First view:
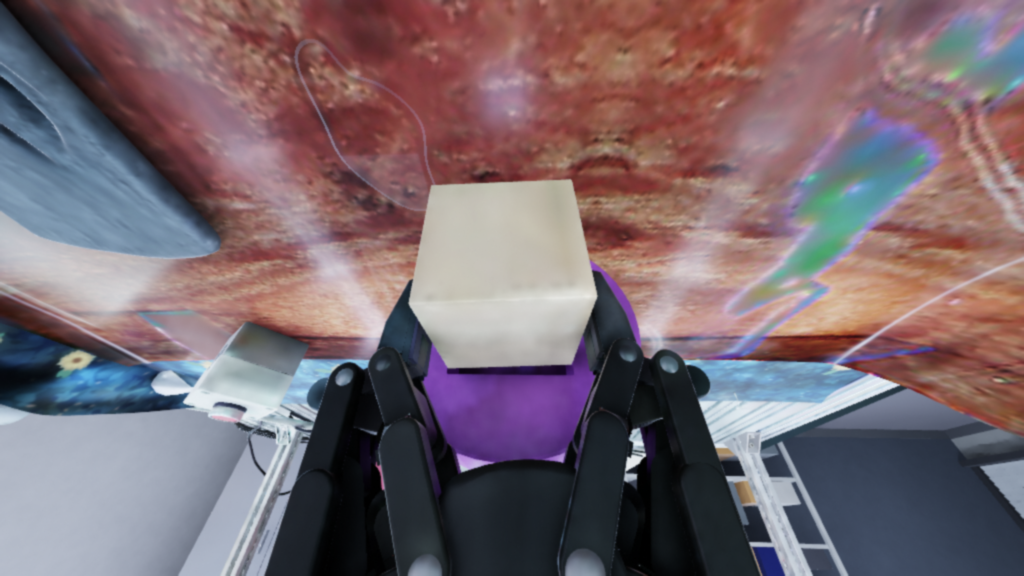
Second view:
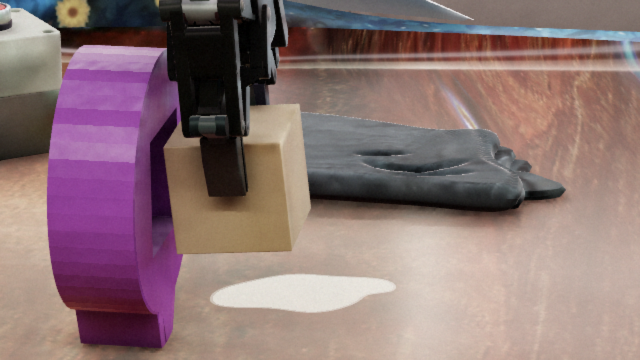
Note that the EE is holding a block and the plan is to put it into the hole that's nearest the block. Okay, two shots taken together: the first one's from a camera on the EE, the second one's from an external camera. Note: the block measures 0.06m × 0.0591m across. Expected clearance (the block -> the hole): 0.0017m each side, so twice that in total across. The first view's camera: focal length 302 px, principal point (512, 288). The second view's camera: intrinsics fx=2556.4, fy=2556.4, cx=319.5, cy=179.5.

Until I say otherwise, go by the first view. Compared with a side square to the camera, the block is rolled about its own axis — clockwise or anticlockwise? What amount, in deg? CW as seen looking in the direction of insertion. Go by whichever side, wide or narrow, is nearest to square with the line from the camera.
clockwise, 3 degrees
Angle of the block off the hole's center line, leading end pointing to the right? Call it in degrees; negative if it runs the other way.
0
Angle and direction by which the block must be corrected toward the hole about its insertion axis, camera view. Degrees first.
3° clockwise
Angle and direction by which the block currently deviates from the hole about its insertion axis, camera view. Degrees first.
3° counterclockwise
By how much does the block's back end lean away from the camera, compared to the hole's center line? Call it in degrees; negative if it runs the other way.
-5
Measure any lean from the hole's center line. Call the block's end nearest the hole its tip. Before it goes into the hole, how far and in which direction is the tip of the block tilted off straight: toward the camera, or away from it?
5° away from the camera
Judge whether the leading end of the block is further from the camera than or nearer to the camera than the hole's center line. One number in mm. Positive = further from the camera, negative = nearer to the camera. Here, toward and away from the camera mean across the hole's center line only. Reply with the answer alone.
-0.6
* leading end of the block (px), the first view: (508, 313)
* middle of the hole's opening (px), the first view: (511, 321)
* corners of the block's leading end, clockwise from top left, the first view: (456, 271), (558, 267), (571, 364), (447, 369)
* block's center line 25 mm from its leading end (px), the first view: (506, 286)
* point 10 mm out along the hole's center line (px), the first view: (510, 310)
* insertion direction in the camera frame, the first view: [0.03, 0.63, 0.77]
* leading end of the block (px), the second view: (182, 180)
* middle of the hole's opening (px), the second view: (164, 181)
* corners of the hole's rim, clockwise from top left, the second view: (176, 106), (179, 217), (152, 258), (149, 142)
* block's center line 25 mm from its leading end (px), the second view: (229, 178)
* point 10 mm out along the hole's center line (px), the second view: (183, 182)
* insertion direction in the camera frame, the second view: [-0.99, -0.05, 0.15]
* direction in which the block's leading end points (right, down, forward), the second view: [-0.98, 0.03, 0.19]
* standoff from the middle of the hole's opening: 9.0 mm
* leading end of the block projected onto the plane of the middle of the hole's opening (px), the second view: (165, 179)
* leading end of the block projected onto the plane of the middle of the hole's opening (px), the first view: (509, 322)
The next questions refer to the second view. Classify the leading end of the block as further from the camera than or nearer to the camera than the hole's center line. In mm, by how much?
further, 0.9 mm
